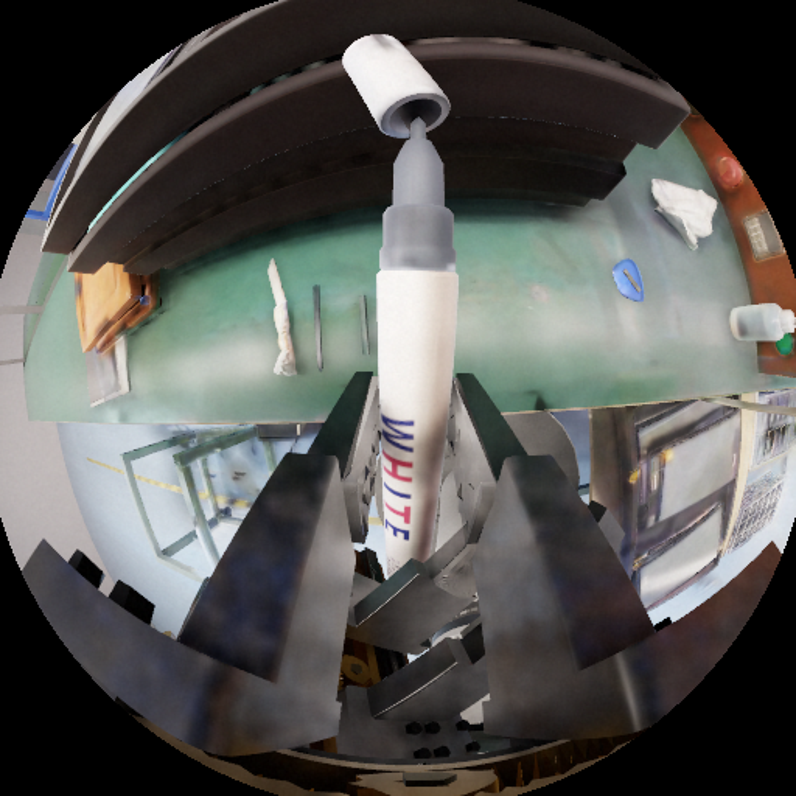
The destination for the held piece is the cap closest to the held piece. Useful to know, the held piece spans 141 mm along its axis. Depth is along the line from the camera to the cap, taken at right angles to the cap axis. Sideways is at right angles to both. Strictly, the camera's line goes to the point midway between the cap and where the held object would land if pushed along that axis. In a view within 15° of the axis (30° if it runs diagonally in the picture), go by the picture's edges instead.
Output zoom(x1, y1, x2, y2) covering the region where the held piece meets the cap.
zoom(360, 50, 550, 240)
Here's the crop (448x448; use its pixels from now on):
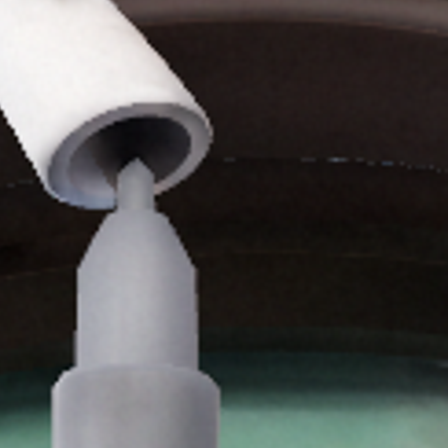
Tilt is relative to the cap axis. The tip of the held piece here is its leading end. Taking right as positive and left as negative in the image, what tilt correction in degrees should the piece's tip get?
-24°
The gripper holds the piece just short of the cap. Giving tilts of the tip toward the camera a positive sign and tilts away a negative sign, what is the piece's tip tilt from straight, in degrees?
+6°
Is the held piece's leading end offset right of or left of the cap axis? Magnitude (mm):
0 mm
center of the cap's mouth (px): (130, 158)
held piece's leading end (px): (135, 160)
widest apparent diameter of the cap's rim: 129 px
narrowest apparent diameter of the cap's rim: 74 px
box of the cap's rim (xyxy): [67, 115, 191, 196]
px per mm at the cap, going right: 11.5
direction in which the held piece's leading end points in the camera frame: [0.00, -0.89, -0.45]
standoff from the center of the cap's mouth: 0 mm
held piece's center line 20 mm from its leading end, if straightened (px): (232, 333)
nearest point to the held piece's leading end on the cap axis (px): (131, 160)
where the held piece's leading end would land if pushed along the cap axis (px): (134, 158)
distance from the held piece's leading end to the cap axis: 0 mm
